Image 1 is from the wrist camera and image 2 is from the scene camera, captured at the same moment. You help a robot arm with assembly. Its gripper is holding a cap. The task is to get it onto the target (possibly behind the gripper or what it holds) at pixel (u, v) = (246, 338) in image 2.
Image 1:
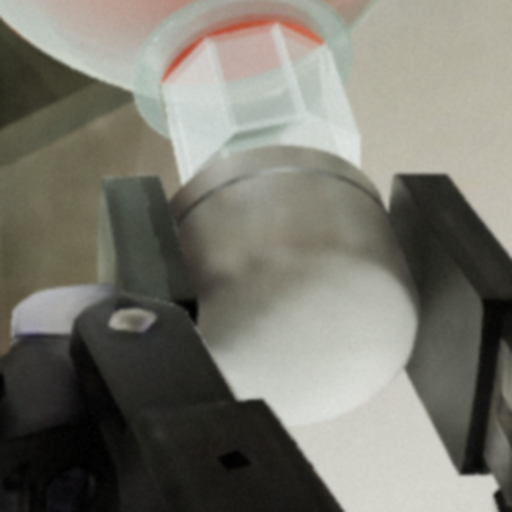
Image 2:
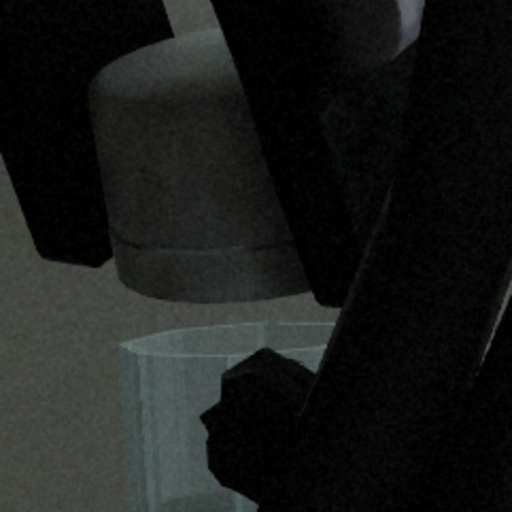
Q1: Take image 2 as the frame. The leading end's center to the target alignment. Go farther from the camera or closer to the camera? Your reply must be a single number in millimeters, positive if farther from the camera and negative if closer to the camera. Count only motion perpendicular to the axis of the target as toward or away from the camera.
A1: -0.5
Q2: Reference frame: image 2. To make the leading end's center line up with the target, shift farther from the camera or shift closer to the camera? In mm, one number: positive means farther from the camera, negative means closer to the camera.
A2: -0.5
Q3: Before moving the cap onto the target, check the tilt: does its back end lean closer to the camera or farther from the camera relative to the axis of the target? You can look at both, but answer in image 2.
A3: closer
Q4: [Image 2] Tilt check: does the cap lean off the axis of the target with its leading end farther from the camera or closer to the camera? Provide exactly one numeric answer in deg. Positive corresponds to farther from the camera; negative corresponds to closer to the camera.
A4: +12
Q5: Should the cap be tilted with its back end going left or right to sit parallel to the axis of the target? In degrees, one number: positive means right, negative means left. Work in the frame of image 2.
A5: +6
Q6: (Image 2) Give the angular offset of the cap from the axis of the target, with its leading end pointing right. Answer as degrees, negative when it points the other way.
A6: +6
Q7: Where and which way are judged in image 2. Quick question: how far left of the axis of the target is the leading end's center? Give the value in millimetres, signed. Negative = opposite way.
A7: -3.0
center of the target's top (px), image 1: [272, 178]
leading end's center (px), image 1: [270, 240]
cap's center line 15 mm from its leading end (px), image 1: [291, 316]
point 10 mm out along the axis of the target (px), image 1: [288, 236]
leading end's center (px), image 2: [271, 250]
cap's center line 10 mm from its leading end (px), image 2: [256, 154]
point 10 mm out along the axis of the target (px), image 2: [241, 238]
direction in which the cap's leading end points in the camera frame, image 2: [0.15, 0.93, 0.33]
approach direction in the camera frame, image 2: [0.05, 0.99, 0.12]
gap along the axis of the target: 8.6 mm
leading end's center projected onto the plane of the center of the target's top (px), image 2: [276, 336]
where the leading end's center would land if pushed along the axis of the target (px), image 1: [256, 191]
